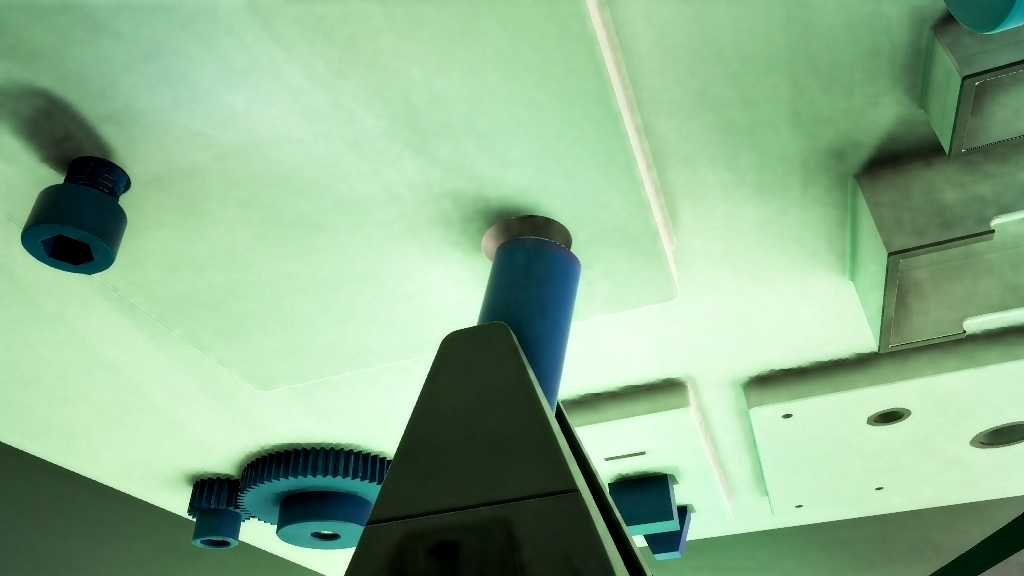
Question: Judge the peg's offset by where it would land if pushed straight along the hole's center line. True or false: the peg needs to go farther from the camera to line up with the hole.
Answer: True

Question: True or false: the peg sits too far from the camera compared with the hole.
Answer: False

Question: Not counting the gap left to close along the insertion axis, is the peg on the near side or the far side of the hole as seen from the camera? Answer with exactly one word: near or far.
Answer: near

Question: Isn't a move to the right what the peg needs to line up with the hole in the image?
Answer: No

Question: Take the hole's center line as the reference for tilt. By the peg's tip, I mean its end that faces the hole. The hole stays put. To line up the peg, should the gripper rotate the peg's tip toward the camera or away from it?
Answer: Rotate the tip 4.5° away from the camera.

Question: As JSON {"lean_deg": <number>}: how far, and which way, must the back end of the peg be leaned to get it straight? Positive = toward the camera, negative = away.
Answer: {"lean_deg": 4.5}

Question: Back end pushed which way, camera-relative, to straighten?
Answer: Toward the camera.

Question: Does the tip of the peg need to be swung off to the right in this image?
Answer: No.
